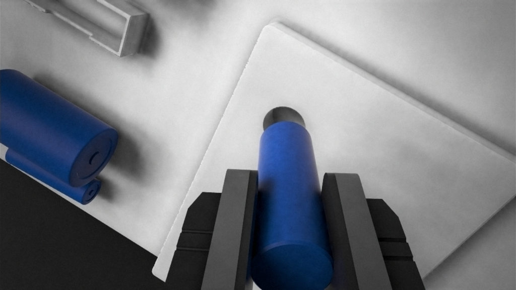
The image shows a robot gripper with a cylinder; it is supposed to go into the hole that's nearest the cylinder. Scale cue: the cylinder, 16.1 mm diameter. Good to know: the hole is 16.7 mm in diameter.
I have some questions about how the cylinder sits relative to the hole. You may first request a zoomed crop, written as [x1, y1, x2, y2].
[130, 30, 390, 290]
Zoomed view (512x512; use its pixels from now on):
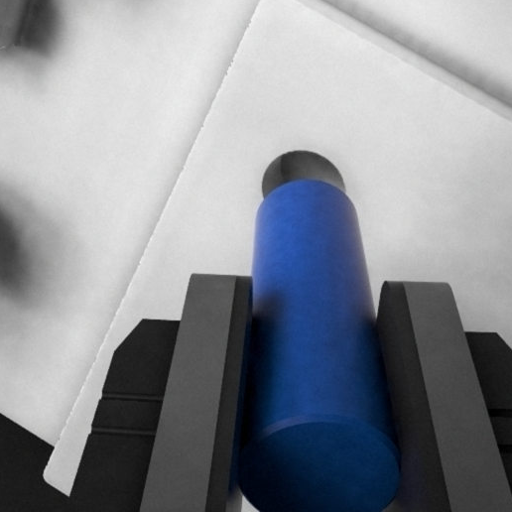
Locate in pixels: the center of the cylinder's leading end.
(306, 224)
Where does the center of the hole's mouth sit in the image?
(303, 191)
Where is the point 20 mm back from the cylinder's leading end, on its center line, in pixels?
(310, 299)
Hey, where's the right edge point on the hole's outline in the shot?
(345, 196)
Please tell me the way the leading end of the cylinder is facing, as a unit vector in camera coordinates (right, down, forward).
[0.04, -0.50, 0.87]
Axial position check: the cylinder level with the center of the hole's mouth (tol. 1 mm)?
no
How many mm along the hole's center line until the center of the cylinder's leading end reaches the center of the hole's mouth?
28 mm
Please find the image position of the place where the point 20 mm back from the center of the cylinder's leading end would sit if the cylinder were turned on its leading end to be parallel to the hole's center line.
(271, 284)
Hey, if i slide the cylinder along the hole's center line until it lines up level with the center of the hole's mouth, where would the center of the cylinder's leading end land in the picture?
(340, 165)
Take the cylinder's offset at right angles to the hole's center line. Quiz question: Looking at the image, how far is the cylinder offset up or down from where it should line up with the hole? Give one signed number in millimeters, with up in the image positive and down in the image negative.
+6 mm
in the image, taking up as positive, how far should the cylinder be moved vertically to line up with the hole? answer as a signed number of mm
-6 mm
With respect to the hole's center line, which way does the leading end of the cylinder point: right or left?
left
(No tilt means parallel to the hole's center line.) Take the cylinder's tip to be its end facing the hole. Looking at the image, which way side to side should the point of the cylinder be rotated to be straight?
Right
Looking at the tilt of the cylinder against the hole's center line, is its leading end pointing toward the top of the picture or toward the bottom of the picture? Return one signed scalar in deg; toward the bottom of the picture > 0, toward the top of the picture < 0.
-5
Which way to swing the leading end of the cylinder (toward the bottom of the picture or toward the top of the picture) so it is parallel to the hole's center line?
down
